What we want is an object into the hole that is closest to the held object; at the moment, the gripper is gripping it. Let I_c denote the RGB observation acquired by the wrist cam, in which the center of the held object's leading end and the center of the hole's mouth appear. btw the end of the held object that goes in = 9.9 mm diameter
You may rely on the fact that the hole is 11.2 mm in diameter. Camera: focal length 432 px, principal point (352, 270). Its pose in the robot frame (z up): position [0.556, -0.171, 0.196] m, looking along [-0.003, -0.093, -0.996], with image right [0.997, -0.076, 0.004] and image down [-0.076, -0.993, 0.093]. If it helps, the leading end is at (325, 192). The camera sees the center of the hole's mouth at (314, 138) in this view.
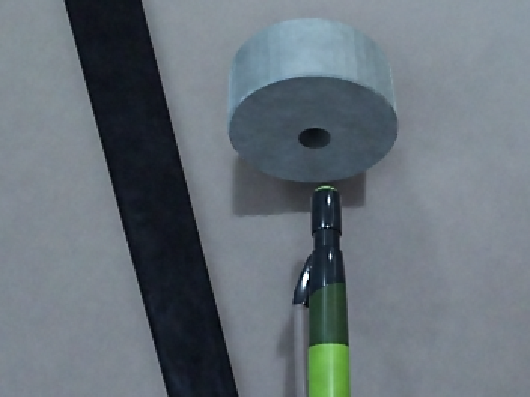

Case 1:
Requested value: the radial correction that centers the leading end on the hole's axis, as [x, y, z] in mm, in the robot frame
[-2.5, 1.0, 2.1]

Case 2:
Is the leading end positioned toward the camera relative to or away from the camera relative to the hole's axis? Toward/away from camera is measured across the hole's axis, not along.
away

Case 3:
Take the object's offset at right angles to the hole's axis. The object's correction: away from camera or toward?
Toward the camera.

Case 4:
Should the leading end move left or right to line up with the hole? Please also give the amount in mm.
left, 3 mm

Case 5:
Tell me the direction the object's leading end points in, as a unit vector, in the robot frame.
[0.03, 0.87, -0.49]

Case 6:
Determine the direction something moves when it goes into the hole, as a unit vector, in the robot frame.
[0.00, 0.91, -0.42]

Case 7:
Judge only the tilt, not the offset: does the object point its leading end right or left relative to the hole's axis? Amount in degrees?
right, 1.9°

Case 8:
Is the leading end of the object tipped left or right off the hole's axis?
right

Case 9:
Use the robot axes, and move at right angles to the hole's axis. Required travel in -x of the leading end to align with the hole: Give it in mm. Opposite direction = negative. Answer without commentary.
3

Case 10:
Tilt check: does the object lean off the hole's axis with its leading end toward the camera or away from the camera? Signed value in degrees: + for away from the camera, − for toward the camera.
4.4

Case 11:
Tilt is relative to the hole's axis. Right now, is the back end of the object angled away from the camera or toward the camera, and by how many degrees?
Toward the camera, 4.4 degrees

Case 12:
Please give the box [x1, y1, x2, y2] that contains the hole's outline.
[298, 127, 331, 148]

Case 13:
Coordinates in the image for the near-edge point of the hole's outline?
(314, 127)

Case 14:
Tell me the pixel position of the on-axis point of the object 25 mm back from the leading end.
(327, 261)

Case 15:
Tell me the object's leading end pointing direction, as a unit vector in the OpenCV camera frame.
[-0.04, -0.91, 0.41]

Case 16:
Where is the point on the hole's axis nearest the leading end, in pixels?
(317, 189)

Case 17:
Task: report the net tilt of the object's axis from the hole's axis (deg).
4.7°
